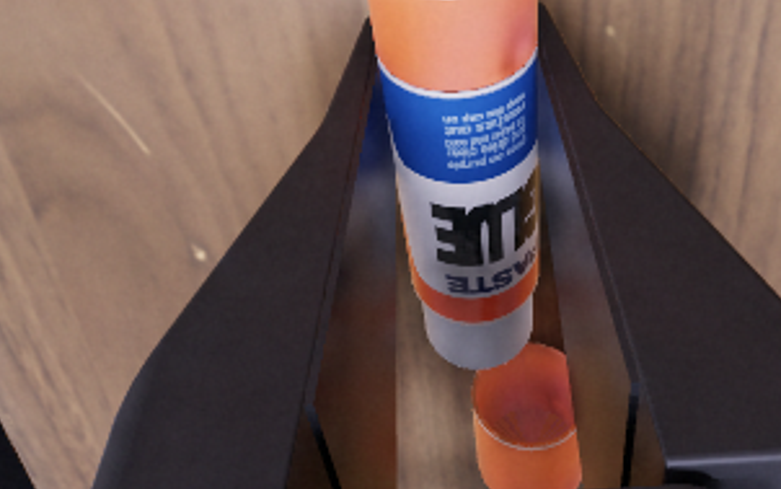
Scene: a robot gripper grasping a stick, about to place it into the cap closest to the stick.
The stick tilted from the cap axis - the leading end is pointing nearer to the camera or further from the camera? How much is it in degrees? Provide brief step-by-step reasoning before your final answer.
Leading end at (479, 318)
50 mm back along its center line: (466, 162)
If it were straight, that would be at (465, 138)
The difference has a component of 22.0 px nearer to the camera
At about 3.31 px/mm, that's 22.0 / 3.31 = 6.6 mm
Its back end leans asin(6.6 / 50) = 8° that way, so its leading end points further from the camera
Answer: Further, 8 degrees
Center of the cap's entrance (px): (529, 391)
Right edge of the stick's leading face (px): (532, 316)
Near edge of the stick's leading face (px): (480, 369)
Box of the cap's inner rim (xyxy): [476, 346, 583, 442]
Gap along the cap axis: 23.1 mm
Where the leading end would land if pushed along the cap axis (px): (484, 385)
